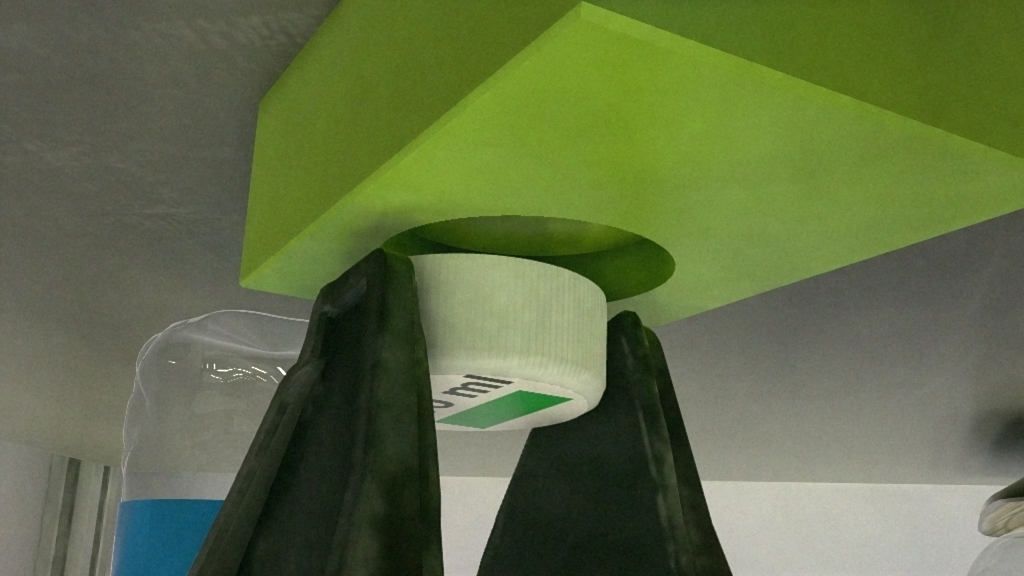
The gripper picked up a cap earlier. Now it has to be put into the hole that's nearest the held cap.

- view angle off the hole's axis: 72 deg
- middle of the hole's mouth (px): (525, 267)

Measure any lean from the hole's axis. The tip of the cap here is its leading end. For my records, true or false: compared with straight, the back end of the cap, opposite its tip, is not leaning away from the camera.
True

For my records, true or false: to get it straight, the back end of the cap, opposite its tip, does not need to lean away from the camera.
False
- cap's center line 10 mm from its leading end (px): (465, 385)
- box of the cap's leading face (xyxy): [328, 253, 606, 342]
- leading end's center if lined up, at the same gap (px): (523, 306)
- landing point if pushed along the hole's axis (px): (469, 265)
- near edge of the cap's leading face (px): (465, 253)

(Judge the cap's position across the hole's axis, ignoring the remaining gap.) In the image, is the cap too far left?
Yes
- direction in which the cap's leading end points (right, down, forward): [0.01, -0.94, 0.33]
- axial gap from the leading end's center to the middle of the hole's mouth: 0.0048 m
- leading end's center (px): (467, 303)
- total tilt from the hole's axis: 3 deg
